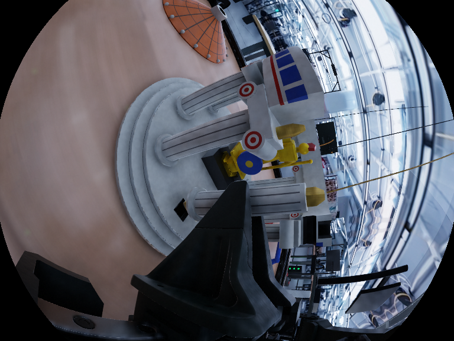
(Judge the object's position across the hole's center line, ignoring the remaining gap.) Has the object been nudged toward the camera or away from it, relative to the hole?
Toward it

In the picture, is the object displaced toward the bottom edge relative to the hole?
No

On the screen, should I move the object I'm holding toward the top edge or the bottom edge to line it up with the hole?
bottom

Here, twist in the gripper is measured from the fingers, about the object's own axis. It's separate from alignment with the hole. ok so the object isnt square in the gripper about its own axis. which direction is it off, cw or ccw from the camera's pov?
cw

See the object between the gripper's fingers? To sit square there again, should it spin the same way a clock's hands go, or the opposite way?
It should spin the opposite way to a clock's hands, by 29.3°.

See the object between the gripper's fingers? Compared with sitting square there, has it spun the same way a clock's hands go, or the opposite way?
It has spun the same way as a clock's hands, by 29.3°.
